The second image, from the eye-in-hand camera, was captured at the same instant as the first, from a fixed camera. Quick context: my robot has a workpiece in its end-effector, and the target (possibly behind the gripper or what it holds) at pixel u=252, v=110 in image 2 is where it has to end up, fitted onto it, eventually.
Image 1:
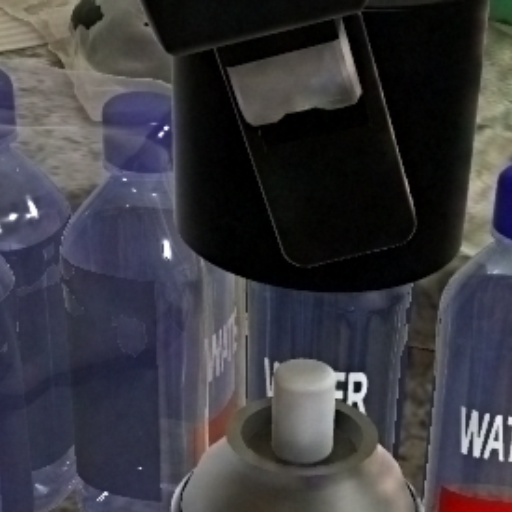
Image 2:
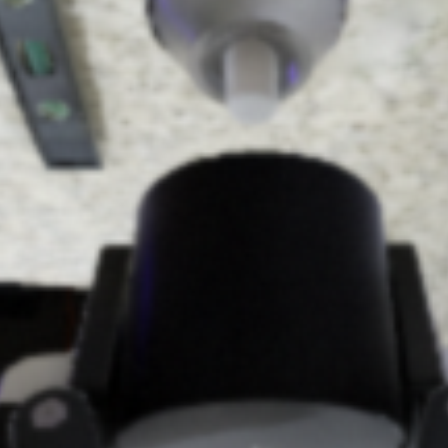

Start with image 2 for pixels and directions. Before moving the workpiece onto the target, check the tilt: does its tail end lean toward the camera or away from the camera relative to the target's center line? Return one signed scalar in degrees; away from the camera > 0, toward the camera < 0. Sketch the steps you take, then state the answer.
If it were straight, the workpiece would be seen about 57° from end-on
It's seen about 57° from end-on
Its tail end leans 57 - 57 = 0°
So: 0

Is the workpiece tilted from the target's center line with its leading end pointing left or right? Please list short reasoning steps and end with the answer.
Leading end at [260, 224]
30 mm back along its center line: [261, 358]
If it were straight, that would be at [266, 358]
The difference has a component of 5.2 px left
At about 5.31 px/mm, that's 5.2 / 5.31 = 1.0 mm
Its tail end leans asin(1.0 / 30) = 2° that way, so its leading end points right
So: right

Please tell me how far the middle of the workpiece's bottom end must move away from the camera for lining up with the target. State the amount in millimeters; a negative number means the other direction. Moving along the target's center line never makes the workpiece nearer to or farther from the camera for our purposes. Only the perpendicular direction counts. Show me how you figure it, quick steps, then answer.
Image 2: leading end at [260, 224], target at [252, 110]
Image 1: leading end at [320, 223], target at [305, 371]
Let g be the gap along the axis, d the offset away from image 2's camera, and s the offset to the right in image 2
s ≈ 0.7 mm
In image 2 it looks 23.7 mm out along the axis: 0.75 g + 0.66 d = 23.7
In image 1 it looks 1.7 mm across the axis (right is positive): 1.0 d - 0.03 s = 1.7
Solving: g = 30.1 mm, d = 1.7 mm
So: -1.7

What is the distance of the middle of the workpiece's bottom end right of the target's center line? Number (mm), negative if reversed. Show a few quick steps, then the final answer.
Leading end at [260, 224], target at [252, 110]
Gap along the axis ≈ 30.0 mm
Pushed straight on, it lands at [255, 115]
Its miss has a component of 3.1 px right
Scale that way ≈ 4.35 px/mm
Offset = 3.1 / 4.35 = 0.7 mm
So: +0.7
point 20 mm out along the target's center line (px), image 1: [308, 276]
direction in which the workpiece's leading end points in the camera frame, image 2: [-0.03, -0.84, 0.54]
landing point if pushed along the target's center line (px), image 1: [313, 369]

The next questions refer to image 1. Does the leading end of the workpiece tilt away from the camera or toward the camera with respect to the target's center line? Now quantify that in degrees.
2 deg away

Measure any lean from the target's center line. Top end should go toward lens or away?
away
